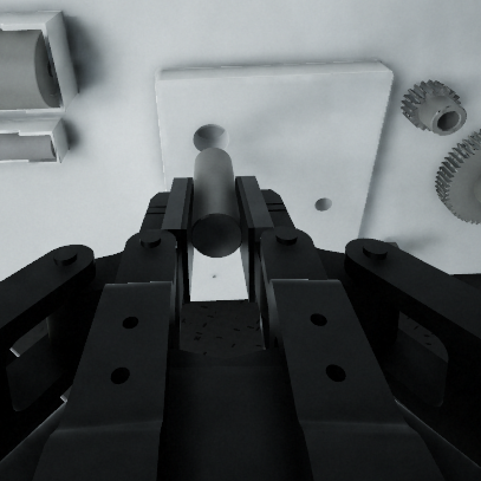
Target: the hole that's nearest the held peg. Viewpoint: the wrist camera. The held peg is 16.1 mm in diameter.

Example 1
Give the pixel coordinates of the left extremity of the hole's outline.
(193, 141)
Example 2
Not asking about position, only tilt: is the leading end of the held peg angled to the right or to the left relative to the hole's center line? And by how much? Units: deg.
1 degree right
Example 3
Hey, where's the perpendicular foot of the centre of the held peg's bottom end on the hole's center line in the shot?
(213, 163)
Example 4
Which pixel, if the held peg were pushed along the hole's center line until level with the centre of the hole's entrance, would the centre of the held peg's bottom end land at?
(211, 139)
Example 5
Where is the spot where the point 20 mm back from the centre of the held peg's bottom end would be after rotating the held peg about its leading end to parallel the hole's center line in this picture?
(215, 195)
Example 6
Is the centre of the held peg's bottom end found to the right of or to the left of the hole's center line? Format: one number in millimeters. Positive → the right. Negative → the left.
0
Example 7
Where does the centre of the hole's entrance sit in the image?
(211, 139)
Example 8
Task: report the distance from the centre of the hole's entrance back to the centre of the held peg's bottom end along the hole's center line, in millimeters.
19
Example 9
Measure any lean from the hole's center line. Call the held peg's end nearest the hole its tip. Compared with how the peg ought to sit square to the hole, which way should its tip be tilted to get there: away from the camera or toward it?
Toward it
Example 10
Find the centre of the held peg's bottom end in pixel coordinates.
(213, 164)
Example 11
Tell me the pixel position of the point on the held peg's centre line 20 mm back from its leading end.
(214, 188)
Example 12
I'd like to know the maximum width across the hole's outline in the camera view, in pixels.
35
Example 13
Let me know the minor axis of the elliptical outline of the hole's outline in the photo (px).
30
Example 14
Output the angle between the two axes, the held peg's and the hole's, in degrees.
10
